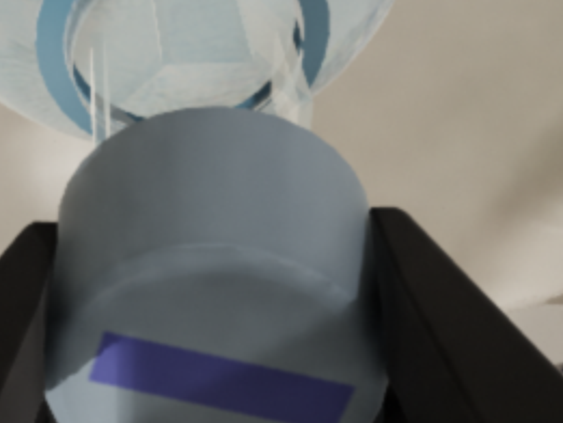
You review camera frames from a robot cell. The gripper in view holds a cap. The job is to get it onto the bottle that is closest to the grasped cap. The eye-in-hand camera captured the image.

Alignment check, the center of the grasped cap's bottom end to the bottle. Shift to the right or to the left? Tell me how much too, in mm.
0.6 mm right
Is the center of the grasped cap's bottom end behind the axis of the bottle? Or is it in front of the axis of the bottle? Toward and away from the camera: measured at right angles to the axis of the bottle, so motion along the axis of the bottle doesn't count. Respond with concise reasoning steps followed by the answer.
Leading end at (214, 233), bottle at (203, 141)
Gap along the axis ≈ 11.0 mm
Pushed straight on, it lands at (200, 158)
Its miss has a component of 16.2 px away from the viewer
Scale that way ≈ 8.15 px/mm
Offset = 16.2 / 8.15 = 2.0 mm
So: behind
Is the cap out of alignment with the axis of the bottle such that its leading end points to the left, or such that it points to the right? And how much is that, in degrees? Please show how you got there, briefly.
Leading end at (214, 233)
10 mm back along its center line: (214, 316)
If it were straight, that would be at (228, 314)
The difference has a component of 14.5 px to the left
At about 11.97 px/mm, that's 14.5 / 11.97 = 1.2 mm
Its rear end leans asin(1.2 / 10) = 7° that way, so its leading end points to the right
So: 7° right
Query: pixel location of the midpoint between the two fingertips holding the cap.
(212, 269)
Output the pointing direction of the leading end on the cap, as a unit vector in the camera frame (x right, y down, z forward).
[0.01, -0.47, 0.88]
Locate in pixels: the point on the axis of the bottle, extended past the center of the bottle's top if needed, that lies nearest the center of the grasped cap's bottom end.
(217, 216)
